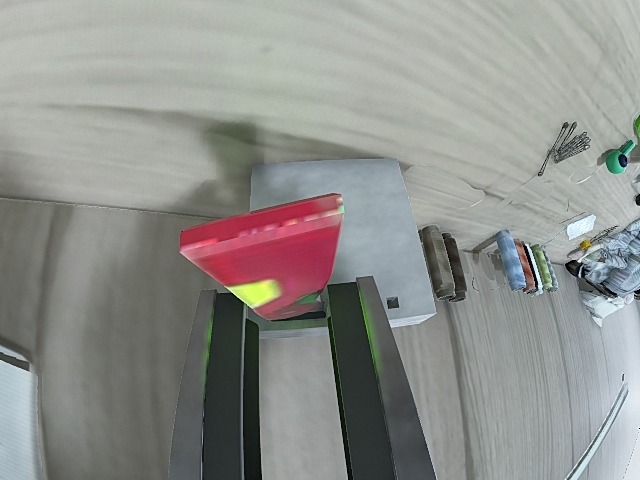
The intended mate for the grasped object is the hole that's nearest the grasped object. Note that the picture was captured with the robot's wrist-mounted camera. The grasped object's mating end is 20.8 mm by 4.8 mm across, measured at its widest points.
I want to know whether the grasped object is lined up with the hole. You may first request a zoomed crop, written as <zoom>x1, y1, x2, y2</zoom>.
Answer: <zoom>190, 190, 370, 370</zoom>
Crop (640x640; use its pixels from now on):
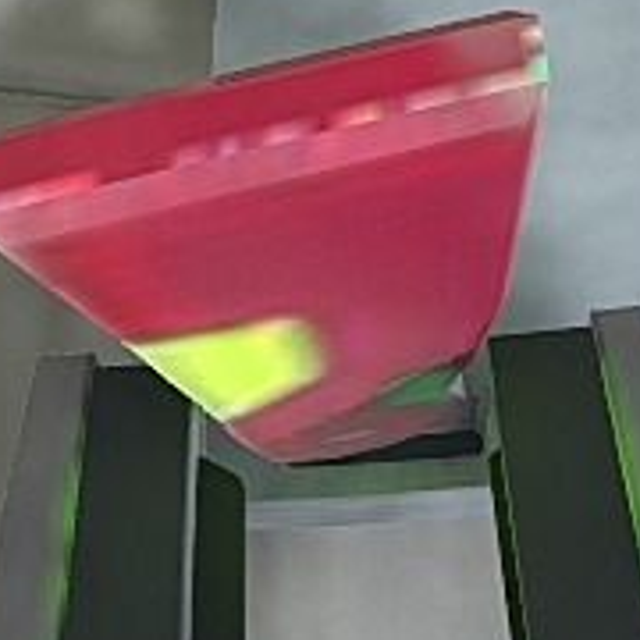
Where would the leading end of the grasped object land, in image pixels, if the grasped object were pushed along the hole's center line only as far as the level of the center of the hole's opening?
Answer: (366, 436)
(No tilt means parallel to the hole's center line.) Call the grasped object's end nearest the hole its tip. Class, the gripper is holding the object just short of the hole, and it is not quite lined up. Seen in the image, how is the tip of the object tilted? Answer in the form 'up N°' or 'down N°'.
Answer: up 3°
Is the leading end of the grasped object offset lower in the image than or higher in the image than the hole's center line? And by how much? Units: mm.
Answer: Lower, 1 mm
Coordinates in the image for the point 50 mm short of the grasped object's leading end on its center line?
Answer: (304, 285)
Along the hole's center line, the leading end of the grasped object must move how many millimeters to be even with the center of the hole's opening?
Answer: Unclear when looking along the axis: about 0 to 8 mm. A look from the side would settle it.
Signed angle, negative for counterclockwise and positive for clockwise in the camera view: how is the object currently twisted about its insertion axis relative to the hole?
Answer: -11°
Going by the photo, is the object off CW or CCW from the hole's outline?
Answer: It's off 11° CCW.
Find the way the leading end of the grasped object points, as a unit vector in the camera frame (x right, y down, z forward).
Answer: [-0.02, 0.39, 0.92]
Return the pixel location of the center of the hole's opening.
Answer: (386, 432)
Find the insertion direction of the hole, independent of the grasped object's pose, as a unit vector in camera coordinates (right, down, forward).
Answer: [-0.02, 0.44, 0.90]
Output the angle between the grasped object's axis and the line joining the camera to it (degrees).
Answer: 10°
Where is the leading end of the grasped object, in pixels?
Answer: (364, 429)
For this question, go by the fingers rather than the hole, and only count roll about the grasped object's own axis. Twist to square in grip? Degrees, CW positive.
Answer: +10°
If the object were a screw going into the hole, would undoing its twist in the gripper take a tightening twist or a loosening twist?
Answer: It would take a tightening twist of 10 degrees.
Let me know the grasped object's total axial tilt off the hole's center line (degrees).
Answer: 3°
